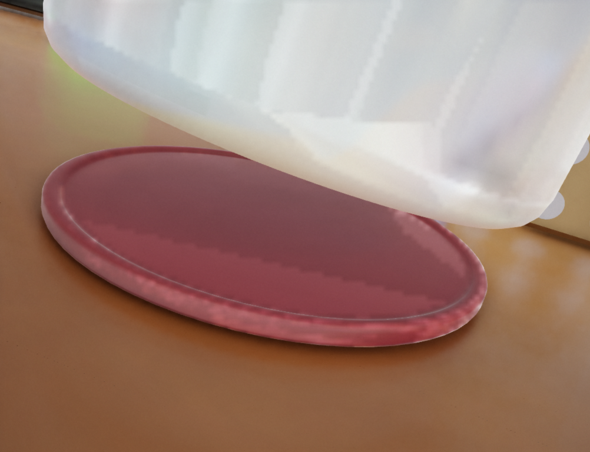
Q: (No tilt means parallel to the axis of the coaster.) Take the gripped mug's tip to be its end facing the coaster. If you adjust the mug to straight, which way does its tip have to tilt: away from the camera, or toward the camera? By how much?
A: Away from the camera, 2 degrees

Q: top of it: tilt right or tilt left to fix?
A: left

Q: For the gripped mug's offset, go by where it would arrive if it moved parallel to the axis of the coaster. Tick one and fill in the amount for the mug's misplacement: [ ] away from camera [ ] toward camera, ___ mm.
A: Toward camera, 7 mm

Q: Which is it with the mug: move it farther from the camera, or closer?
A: Move it farther from the camera, 7 mm.

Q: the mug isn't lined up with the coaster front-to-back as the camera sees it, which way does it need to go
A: back, away from the camera
